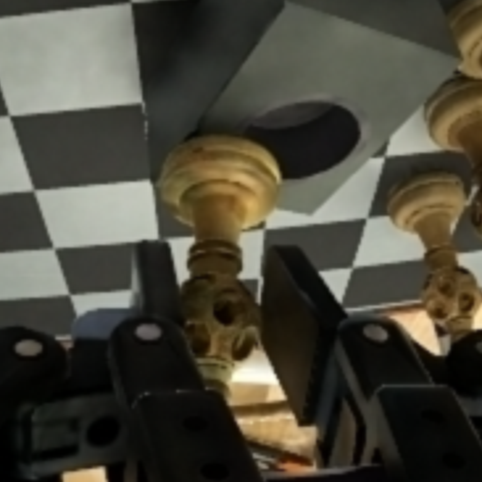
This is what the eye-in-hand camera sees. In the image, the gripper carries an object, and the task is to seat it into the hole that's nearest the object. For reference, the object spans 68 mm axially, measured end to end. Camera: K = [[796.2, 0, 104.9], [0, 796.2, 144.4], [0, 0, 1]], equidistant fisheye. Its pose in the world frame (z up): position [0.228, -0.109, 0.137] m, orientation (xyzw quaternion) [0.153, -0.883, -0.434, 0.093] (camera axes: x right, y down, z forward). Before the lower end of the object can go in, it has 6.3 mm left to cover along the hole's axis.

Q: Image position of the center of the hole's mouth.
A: x=298, y=143

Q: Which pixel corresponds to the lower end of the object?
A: x=221, y=170

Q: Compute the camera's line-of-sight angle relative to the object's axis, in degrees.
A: 52

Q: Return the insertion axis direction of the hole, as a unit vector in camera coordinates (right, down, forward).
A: [-0.03, -0.80, 0.61]

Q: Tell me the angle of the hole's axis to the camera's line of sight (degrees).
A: 54

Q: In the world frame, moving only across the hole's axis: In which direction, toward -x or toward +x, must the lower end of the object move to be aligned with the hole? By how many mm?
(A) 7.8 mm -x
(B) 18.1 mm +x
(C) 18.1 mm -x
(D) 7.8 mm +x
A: C

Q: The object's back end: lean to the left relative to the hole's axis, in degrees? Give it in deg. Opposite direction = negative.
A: 9

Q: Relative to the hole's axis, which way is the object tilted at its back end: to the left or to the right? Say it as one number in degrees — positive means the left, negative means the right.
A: 9

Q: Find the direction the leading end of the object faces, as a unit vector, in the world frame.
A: [-0.17, -0.03, -0.99]

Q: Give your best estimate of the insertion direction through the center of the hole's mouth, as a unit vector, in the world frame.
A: [0.00, 0.00, -1.00]

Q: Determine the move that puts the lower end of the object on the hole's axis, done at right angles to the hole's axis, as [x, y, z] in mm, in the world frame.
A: [-18.1, -8.6, 0.0]

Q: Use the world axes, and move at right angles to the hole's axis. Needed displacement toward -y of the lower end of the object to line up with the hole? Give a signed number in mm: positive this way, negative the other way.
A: 8.6

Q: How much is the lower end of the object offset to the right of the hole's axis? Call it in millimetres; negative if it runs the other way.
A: -19.7

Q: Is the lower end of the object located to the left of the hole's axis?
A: Yes

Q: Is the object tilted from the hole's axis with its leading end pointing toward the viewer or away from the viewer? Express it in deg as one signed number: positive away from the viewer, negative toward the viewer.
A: 4

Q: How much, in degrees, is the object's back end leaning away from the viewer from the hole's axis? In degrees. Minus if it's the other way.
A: -4
